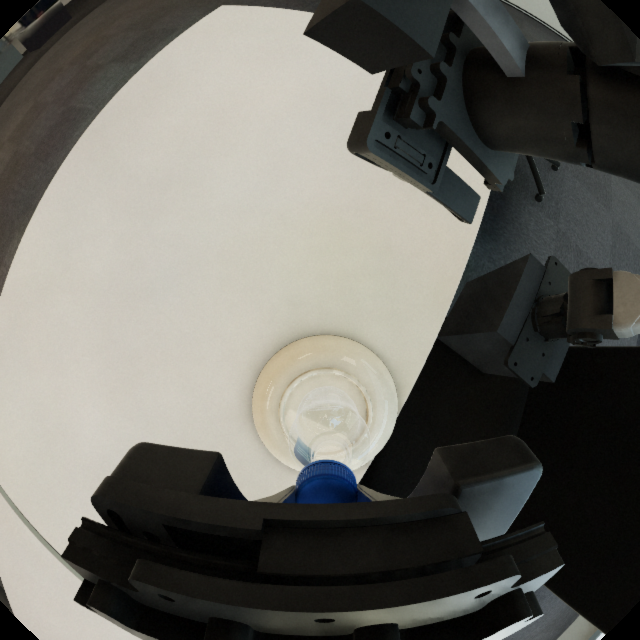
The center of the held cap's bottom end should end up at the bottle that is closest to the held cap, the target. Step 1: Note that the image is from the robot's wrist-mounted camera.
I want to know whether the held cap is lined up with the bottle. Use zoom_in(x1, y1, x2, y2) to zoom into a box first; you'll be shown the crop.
zoom_in(270, 420, 370, 520)
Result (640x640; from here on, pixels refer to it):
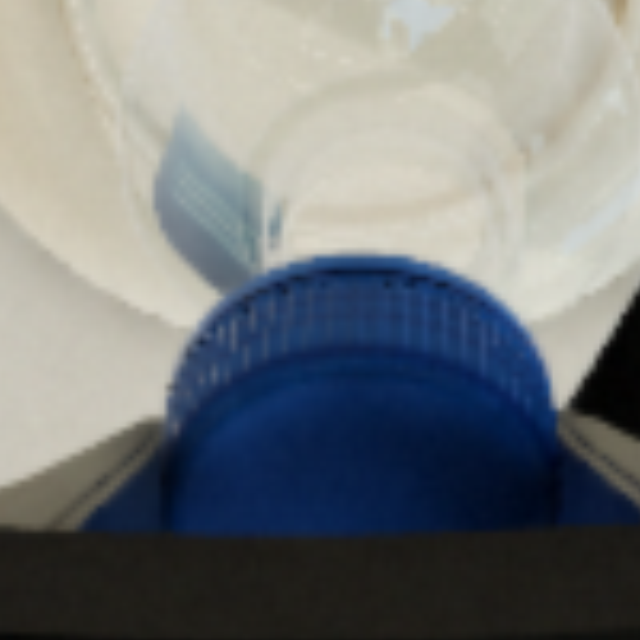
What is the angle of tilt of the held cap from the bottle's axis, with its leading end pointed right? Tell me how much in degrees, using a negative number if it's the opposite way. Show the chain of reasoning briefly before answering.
Leading end at (360, 411)
10 mm back along its center line: (359, 476)
If it were straight, that would be at (362, 465)
The difference has a component of 4.0 px left
At about 12.78 px/mm, that's 4.0 / 12.78 = 0.3 mm
Its rear end leans asin(0.3 / 10) = 2° that way, so its leading end points right
=> +2
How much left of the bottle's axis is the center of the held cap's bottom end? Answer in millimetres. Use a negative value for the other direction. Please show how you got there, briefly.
Leading end at (360, 411), bottle at (392, 266)
Gap along the axis ≈ 34.7 mm
Pushed straight on, it lands at (353, 259)
Its miss has a component of 37.9 px left
Scale that way ≈ 9.96 px/mm
Offset = 37.9 / 9.96 = 3.8 mm
=> +3.8
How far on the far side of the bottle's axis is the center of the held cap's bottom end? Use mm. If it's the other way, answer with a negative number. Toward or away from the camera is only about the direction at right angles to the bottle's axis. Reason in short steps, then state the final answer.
Leading end at (360, 411), bottle at (392, 266)
Gap along the axis ≈ 34.7 mm
Pushed straight on, it lands at (353, 259)
Its miss has a component of 9.7 px toward the camera
Scale that way ≈ 8.84 px/mm
Offset = 9.7 / 8.84 = 1.1 mm
=> -1.1
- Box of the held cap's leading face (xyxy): [169, 250, 552, 555]
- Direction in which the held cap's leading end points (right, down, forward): [0.03, -0.02, 1.00]
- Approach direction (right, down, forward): [0.00, 0.09, 1.00]
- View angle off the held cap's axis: 33 degrees
